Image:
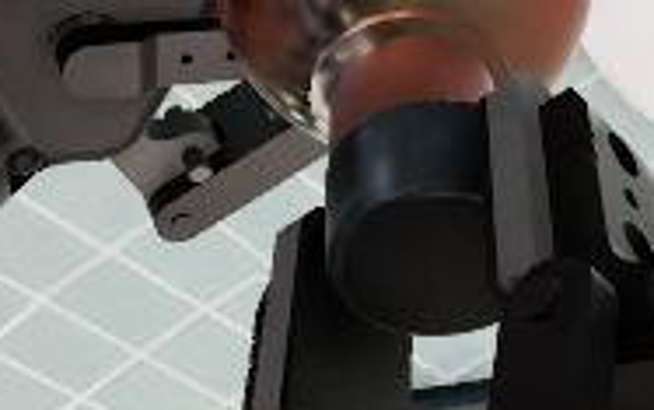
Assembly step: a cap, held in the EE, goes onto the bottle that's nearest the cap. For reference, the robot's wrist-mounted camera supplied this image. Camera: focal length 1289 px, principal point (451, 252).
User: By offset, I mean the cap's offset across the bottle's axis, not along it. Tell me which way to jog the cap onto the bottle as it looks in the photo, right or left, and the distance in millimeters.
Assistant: Left, 2.5 millimeters

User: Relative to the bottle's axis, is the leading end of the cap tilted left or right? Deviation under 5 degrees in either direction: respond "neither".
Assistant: neither

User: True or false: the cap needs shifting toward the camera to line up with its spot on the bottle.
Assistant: False

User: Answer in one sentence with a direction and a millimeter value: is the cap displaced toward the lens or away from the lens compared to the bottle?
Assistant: It is displaced 3.0 mm toward the lens.

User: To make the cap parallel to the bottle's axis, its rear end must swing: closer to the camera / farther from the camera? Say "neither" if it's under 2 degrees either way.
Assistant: neither

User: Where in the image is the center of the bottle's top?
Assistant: (416, 166)

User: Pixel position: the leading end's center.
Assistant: (435, 181)

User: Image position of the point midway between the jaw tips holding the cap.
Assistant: (443, 221)

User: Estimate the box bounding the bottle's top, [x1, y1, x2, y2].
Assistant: [329, 100, 502, 226]

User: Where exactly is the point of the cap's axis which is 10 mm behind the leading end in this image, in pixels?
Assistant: (439, 234)

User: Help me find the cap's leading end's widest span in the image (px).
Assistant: 221

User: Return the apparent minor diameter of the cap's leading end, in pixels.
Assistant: 157

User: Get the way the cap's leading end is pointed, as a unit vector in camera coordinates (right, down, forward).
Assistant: [-0.07, -0.74, 0.67]

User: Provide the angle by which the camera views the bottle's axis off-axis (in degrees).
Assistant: 44

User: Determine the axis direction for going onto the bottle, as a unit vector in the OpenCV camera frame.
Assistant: [-0.06, -0.74, 0.67]

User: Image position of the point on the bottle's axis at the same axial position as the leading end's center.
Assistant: (417, 198)

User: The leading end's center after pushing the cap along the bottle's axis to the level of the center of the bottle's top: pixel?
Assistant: (432, 150)

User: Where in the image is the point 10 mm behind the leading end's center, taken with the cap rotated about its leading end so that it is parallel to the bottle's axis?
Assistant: (438, 234)
